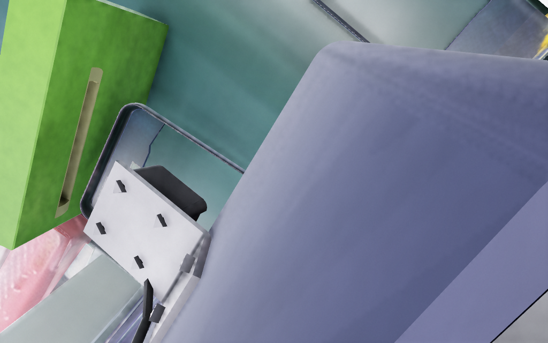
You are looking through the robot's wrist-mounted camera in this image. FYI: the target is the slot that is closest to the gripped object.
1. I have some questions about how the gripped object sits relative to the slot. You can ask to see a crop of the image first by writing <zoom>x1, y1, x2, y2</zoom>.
<zoom>10, 10, 260, 260</zoom>
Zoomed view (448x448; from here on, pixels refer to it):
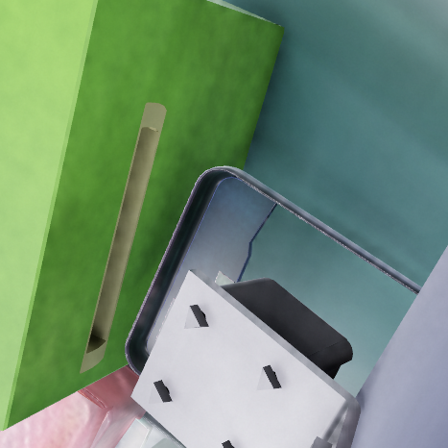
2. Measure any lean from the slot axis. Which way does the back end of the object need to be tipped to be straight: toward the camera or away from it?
The back end needs to be tipped toward the camera.
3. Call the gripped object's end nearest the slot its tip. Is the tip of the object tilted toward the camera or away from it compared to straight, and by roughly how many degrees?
Toward the camera, 2°
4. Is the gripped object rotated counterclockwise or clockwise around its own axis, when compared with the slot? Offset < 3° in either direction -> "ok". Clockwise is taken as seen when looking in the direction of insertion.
ok
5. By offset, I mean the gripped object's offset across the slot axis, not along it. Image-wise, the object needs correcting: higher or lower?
Lower
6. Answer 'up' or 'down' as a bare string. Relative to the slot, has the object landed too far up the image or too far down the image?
up
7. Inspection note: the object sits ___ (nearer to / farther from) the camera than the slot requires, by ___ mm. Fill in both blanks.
Nearer to, 3.8 mm
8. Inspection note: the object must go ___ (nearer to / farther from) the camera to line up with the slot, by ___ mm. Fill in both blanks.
Farther from, 3.8 mm
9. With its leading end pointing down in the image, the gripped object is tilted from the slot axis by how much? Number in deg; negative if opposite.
-8
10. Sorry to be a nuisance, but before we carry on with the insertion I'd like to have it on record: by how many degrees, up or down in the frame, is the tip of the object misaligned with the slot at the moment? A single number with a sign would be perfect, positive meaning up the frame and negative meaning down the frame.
+8°
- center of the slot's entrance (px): [122, 244]
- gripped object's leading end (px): [166, 262]
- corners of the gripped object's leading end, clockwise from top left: [200, 167], [215, 166], [136, 343], [120, 351]
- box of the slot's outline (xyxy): [85, 127, 160, 354]
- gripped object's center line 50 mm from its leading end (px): [300, 350]
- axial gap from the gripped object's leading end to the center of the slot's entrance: 17.2 mm
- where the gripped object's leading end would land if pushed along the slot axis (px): [117, 239]
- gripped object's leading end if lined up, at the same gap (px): [170, 266]
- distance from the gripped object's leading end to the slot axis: 3.9 mm
